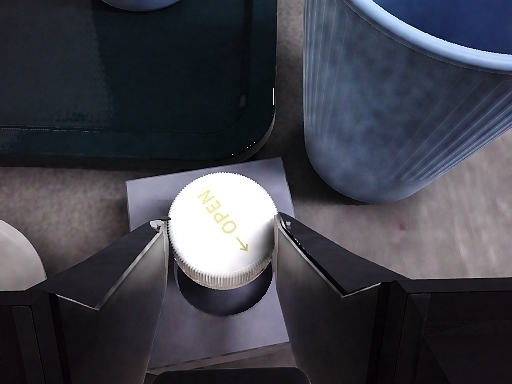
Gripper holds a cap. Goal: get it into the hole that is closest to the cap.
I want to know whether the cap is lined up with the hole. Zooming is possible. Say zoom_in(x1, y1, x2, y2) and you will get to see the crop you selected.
zoom_in(80, 110, 330, 360)
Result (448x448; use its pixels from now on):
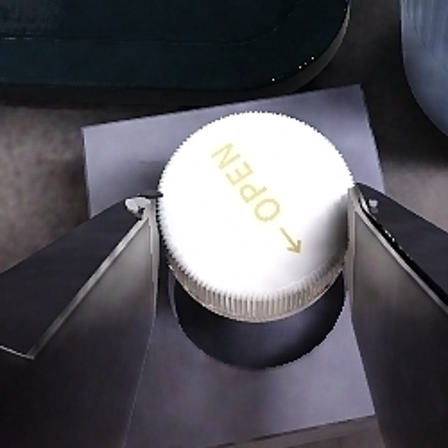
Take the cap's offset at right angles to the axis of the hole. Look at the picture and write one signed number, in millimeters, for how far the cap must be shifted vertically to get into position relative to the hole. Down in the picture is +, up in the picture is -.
+4 mm
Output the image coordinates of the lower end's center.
[257, 230]
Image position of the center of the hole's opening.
[258, 277]
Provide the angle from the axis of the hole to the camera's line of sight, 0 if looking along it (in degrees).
14°
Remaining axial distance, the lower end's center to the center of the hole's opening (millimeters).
Unclear from nearly end-on: roughly 4 to 21 mm. A side view would settle it.
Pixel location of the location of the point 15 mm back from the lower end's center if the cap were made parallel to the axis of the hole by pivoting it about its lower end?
[254, 201]
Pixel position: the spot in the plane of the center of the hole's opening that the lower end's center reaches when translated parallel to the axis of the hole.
[260, 253]
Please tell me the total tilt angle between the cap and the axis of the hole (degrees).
1°
